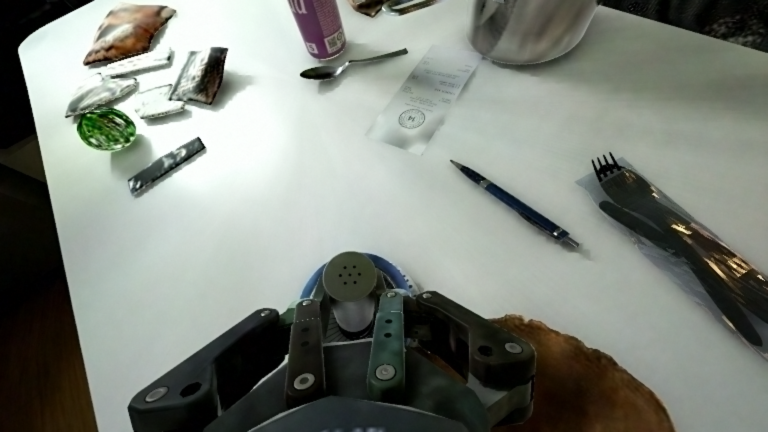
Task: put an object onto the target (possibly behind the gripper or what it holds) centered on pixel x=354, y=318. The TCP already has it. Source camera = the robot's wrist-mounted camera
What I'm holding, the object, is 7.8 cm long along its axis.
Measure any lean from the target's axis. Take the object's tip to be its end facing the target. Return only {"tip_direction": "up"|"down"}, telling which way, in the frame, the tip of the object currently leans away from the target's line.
{"tip_direction": "down"}

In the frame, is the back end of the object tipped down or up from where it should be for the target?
up

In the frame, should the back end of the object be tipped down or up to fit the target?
down

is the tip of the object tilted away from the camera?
yes

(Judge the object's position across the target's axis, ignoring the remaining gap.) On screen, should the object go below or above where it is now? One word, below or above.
below

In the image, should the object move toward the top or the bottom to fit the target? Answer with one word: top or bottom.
bottom

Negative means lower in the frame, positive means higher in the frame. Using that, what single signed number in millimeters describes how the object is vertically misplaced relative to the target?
+4.7 mm
